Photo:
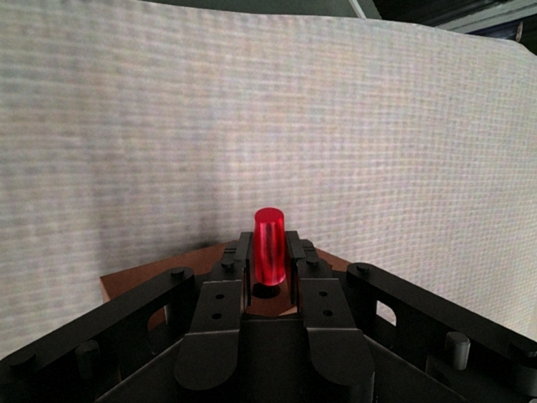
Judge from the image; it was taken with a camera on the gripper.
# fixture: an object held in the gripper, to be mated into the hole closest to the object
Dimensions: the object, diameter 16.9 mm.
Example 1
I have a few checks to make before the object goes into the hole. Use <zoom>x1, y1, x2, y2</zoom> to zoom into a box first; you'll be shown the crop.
<zoom>170, 180, 330, 340</zoom>
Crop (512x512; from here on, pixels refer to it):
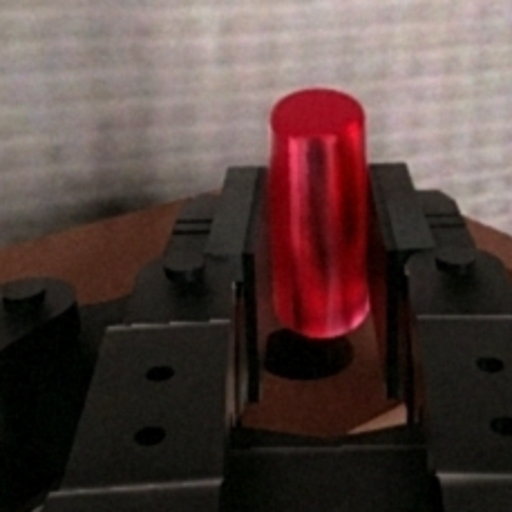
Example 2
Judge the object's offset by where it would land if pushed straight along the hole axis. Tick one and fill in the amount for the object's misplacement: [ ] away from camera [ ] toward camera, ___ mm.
Away from camera, 2.2 mm
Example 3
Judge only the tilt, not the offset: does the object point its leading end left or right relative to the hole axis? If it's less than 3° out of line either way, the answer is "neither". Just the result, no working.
neither
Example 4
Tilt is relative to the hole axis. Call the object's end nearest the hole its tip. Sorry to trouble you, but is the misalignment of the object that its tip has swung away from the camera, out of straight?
Yes
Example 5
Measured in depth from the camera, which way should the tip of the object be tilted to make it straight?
Toward the camera
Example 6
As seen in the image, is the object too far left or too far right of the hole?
Too far right
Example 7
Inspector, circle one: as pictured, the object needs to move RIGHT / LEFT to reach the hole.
Left
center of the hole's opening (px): [304, 351]
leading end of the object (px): [321, 302]
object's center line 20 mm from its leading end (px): [319, 215]
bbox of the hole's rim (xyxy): [254, 325, 354, 380]
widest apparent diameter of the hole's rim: 100 px
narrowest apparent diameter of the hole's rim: 54 px
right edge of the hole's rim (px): [354, 351]
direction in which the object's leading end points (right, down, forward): [0.02, 0.86, 0.51]
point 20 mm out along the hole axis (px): [304, 249]
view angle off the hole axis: 58.8°
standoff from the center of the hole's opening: 8.6 mm
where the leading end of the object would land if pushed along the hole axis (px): [321, 345]
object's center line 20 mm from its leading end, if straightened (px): [321, 198]
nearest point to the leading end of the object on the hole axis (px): [304, 308]
